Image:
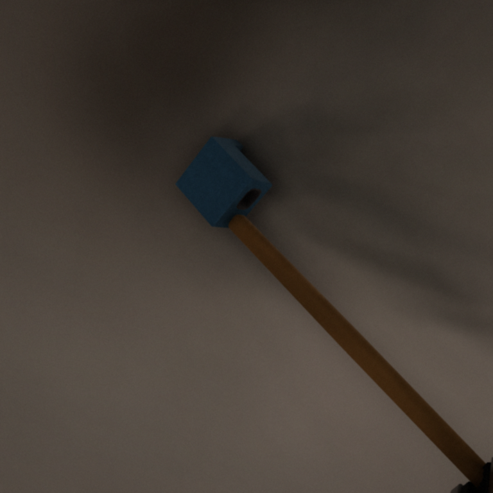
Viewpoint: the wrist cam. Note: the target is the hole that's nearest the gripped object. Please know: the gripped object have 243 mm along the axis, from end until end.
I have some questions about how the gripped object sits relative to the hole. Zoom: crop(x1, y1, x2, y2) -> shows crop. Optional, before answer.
crop(170, 150, 290, 270)
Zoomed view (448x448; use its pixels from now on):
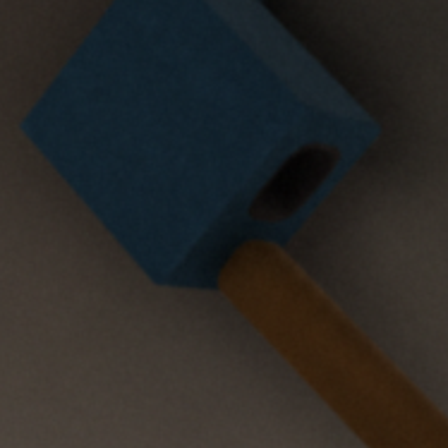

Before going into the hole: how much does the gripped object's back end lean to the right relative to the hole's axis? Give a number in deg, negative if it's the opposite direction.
2

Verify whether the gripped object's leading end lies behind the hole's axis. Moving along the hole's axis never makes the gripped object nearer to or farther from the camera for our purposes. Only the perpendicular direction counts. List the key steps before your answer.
Leading end at (243, 262), hole at (294, 183)
Gap along the axis ≈ 1.3 mm
Pushed straight in, it lands at (235, 253)
Its miss has a component of 11.7 px away from the viewer
Scale that way ≈ 4.0 px/mm
Offset = 11.7 / 4.0 = 2.9 mm
=> Yes

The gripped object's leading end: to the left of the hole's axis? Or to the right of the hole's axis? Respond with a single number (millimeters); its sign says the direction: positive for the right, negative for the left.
-9.2
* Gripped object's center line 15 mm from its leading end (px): (336, 358)
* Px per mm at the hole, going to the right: 9.9
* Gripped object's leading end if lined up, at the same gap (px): (303, 192)
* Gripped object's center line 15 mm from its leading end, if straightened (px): (336, 365)
